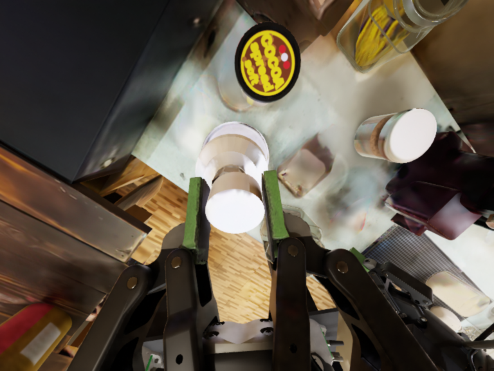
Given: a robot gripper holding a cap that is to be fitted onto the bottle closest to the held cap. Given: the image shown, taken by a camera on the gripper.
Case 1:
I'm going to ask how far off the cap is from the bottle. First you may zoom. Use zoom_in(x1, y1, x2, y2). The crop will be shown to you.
zoom_in(170, 140, 270, 240)
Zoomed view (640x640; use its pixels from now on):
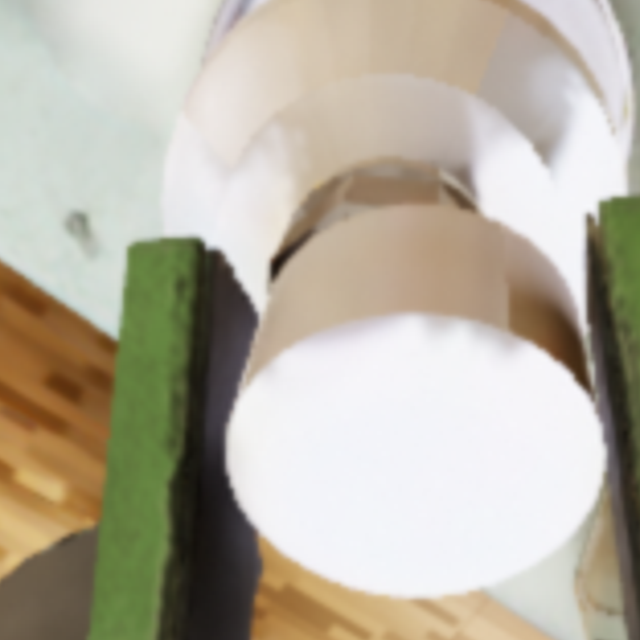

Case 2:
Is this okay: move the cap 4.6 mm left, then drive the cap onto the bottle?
Not yet. Tilt the cap's rear end 16 degrees to the near side, pivoting on its leading end. Then make that move, and slide it straight on.

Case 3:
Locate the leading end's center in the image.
(423, 344)

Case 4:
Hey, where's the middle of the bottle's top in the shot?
(382, 317)

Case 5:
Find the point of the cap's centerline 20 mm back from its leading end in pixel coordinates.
(416, 481)

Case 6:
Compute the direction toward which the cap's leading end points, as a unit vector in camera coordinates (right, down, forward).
[-0.03, -0.54, 0.84]

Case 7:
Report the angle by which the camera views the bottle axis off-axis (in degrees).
19 degrees

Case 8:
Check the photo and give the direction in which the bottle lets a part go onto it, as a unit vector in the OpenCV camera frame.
[-0.06, -0.30, 0.95]

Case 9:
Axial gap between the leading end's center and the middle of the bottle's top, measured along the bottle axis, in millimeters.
9.4 mm

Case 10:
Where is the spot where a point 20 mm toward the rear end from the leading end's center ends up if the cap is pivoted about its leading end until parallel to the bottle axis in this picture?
(420, 428)

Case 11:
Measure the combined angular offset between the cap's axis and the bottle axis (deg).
16 degrees
